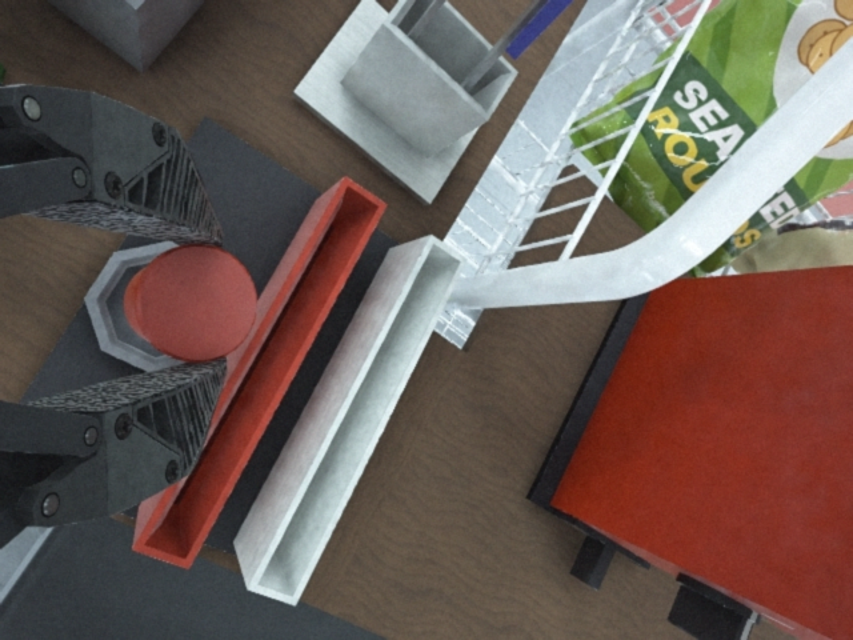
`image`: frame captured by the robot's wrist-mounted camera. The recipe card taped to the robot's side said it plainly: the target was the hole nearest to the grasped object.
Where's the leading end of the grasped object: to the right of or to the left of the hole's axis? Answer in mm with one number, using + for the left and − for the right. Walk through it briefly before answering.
Bottom at (169, 303), hole at (162, 306)
Gap along the axis ≈ 33.7 mm
Pushed straight in, it lands at (169, 306)
Its miss has a component of 7.7 px to the right
Scale that way ≈ 2.54 px/mm
Offset = 7.7 / 2.54 = 3.0 mm
=> -3.0
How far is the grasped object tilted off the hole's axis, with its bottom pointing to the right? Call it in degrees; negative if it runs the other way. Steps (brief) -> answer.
Bottom at (169, 303)
30 mm back along its center line: (197, 303)
If it were straight, that would be at (170, 301)
The difference has a component of 27.7 px to the right
At about 3.23 px/mm, that's 27.7 / 3.23 = 8.6 mm
Its tail end leans asin(8.6 / 30) = 17° that way, so its bottom points to the left
=> -17
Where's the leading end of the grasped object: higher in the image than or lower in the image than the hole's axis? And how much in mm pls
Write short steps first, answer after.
Bottom at (169, 303), hole at (162, 306)
Gap along the axis ≈ 33.7 mm
Pushed straight in, it lands at (169, 306)
Its miss has a component of 0.8 px toward the top of the picture
Scale that way ≈ 2.3 px/mm
Offset = 0.8 / 2.3 = 0.3 mm
=> Higher, 0.3 mm
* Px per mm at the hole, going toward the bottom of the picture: 2.3
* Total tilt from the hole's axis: 17°
